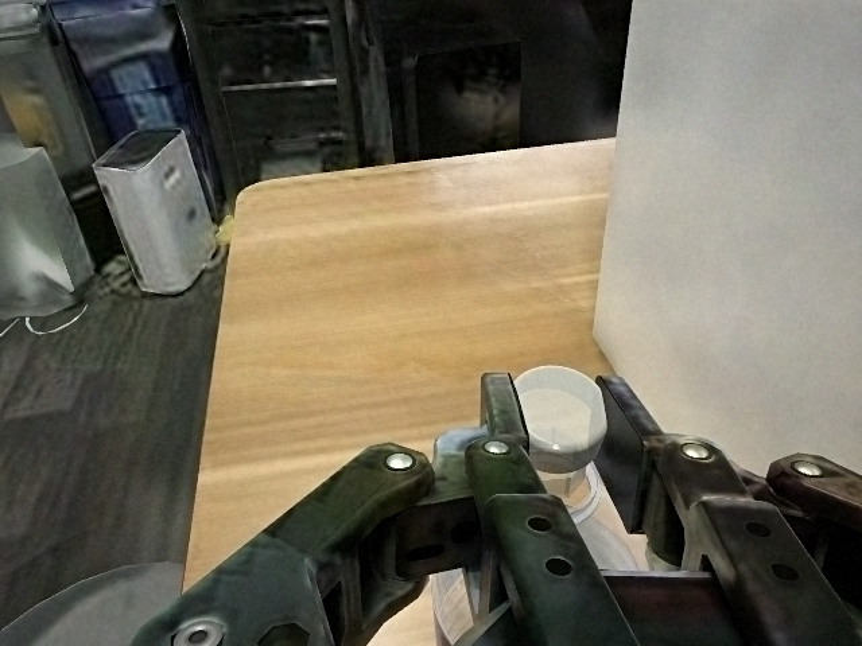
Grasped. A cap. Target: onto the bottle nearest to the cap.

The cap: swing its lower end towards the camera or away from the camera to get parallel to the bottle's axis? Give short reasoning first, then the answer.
If it were straight, the cap would be seen about 45° from end-on
It's seen about 34° from end-on
Its tail end leans 45 - 34 = 11° towards the camera, so its lower end points away from the camera
=> Towards
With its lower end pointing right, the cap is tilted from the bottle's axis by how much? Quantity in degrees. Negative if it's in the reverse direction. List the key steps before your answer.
Lower end at (551, 429)
10 mm back along its center line: (557, 406)
If it were straight, that would be at (553, 400)
The difference has a component of 4.5 px right
At about 4.18 px/mm, that's 4.5 / 4.18 = 1.1 mm
Its tail end leans asin(1.1 / 10) = 6° that way, so its lower end points left
=> -6
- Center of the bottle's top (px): (547, 451)
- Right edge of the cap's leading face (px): (601, 437)
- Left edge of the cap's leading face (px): (501, 420)
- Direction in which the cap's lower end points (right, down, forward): [-0.02, 0.66, 0.75]
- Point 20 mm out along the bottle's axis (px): (552, 394)
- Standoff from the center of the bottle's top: 8.0 mm
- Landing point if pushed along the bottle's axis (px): (549, 450)
